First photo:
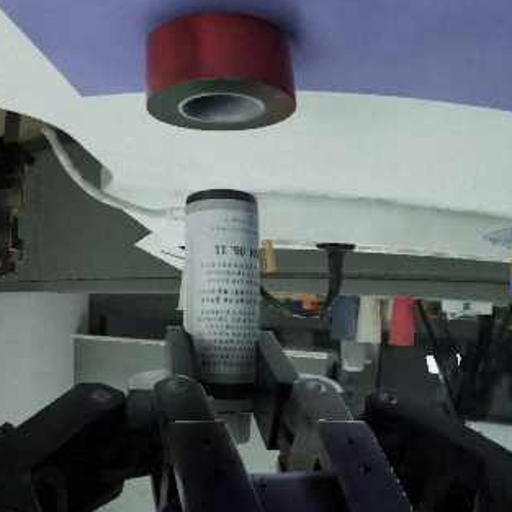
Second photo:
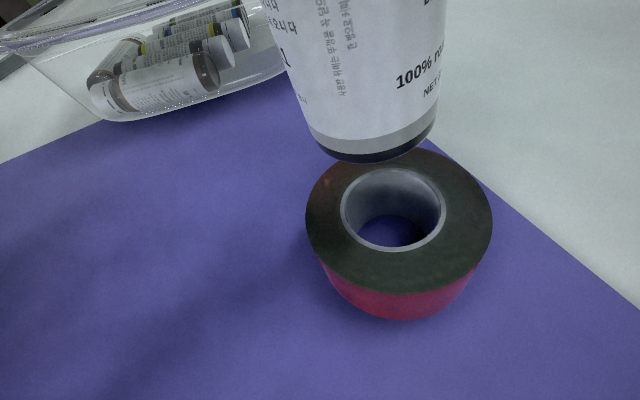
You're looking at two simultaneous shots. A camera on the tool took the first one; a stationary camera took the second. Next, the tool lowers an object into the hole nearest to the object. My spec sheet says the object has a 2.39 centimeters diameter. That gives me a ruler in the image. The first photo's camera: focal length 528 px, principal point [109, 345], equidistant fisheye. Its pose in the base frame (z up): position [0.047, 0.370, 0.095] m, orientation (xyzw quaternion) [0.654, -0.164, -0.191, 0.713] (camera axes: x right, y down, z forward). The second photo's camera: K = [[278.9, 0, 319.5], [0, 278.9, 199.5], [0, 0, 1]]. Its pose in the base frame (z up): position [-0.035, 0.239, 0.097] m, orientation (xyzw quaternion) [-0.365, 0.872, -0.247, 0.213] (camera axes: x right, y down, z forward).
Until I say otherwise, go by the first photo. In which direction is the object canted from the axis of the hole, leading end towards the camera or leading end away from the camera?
away
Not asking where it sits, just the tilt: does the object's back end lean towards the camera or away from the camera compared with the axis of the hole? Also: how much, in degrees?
towards, 5°
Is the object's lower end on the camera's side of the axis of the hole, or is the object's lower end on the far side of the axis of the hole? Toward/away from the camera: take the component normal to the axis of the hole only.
camera's side
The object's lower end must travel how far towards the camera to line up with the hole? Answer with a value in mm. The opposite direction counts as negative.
-4.8
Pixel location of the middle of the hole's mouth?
[221, 108]
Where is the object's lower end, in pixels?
[221, 197]
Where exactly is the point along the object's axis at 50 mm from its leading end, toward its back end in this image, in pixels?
[220, 352]
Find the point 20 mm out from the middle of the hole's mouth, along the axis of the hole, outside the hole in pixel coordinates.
[222, 163]
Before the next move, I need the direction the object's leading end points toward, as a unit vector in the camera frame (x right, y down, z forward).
[0.03, -1.00, -0.01]
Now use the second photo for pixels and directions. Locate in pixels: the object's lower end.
[371, 122]
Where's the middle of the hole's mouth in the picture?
[390, 205]
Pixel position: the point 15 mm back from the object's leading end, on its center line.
[360, 47]
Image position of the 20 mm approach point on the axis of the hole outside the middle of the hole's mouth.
[391, 156]
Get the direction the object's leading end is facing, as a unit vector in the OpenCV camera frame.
[0.27, 0.55, 0.79]
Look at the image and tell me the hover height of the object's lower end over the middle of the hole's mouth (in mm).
32.7 mm
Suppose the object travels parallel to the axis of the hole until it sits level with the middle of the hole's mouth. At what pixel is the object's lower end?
[376, 213]
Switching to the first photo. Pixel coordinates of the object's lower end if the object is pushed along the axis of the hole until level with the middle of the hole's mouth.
[220, 104]
